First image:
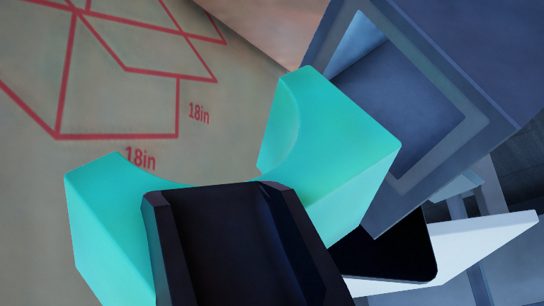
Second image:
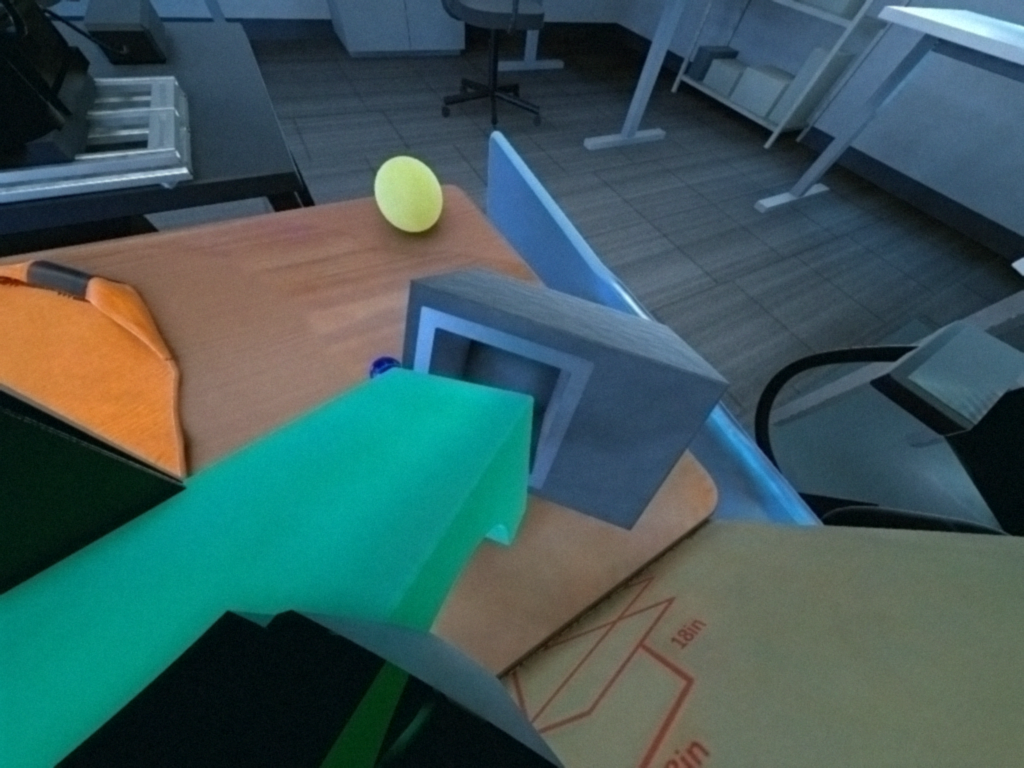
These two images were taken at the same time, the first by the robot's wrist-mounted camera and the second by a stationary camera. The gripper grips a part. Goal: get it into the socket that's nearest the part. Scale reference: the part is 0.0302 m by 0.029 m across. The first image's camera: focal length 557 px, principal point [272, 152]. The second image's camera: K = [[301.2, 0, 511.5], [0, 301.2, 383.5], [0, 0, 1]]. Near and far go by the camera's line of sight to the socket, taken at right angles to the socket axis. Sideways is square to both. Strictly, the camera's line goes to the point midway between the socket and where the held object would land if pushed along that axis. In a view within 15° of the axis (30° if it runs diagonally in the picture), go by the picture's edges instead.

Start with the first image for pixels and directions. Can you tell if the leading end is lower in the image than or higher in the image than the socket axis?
lower
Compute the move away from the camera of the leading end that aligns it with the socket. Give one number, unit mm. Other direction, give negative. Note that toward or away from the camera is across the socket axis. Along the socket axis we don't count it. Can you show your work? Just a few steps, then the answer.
The first image: leading end at [335, 147], socket at [379, 102]
The second image: leading end at [462, 438], socket at [487, 406]
Let g be the gap along the axis, d the offset away from the first image's camera, and s the offset downward in the first image
s ≈ 2.3 mm
In the first image it looks 14.5 mm out along the axis: 0.79 g + 0.62 d - 0.01 s = 14.5
In the second image it looks -0.9 mm across the axis (right is positive): 1.0 d - 0.07 s = -0.9
Solving: g = 19.0 mm, d = -0.7 mm
Answer: +0.7
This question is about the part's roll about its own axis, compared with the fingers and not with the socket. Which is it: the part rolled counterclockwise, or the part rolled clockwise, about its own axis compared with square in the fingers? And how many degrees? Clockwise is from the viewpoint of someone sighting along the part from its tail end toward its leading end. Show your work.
Across its leading end, its midline runs from [294, 110] to [380, 188]
Square in the fingers, that would run from [297, 104] to [377, 193]
So it's rolled about 8° counterclockwise
Answer: counterclockwise, 8 degrees
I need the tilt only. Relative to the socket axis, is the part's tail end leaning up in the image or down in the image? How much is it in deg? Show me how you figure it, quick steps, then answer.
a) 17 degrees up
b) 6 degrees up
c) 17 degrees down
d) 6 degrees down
Leading end at [335, 147]
50 mm back along its center line: [156, 252]
If it were straight, that would be at [164, 279]
The difference has a component of 26.0 px up in the image
At about 5.2 px/mm, that's 26.0 / 5.2 = 5.0 mm
Its tail end leans asin(5.0 / 50) = 6° that way, so its leading end points down in the image
Answer: b
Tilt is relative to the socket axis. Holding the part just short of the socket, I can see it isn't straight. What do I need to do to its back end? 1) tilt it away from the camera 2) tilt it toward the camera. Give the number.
1
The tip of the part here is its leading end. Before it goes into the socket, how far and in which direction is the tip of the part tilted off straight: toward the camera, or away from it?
8° away from the camera
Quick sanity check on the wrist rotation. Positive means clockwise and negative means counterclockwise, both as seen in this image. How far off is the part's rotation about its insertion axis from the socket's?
-13°
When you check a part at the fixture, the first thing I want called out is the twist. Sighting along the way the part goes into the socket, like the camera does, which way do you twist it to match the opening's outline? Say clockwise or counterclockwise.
clockwise
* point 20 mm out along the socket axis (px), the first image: [325, 143]
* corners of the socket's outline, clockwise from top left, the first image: [358, 8], [466, 117], [397, 180], [313, 90]
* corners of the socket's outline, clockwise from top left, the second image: [435, 326], [572, 372], [531, 475], [418, 434]
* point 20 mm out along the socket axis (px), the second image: [461, 450]
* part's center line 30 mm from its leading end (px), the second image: [349, 569]
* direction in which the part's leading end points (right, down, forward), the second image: [0.36, -0.42, 0.83]
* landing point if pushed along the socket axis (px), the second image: [487, 398]
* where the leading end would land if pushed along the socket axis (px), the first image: [386, 107]
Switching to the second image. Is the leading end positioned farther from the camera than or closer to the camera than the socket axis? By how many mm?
closer, 2.2 mm
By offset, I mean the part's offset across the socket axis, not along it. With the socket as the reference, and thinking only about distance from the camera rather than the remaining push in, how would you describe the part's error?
Closer to the camera than the target
